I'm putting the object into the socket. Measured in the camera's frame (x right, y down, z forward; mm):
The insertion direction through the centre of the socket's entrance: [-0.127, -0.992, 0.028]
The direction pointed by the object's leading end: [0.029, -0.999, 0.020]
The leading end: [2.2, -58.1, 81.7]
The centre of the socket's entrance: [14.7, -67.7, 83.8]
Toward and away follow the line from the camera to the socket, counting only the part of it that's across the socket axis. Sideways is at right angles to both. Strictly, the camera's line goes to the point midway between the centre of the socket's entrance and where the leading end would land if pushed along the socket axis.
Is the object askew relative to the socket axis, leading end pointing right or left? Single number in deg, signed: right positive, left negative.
9

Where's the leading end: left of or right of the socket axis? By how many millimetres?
left, 13 mm

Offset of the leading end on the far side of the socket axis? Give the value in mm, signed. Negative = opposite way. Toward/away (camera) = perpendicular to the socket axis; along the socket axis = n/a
-5
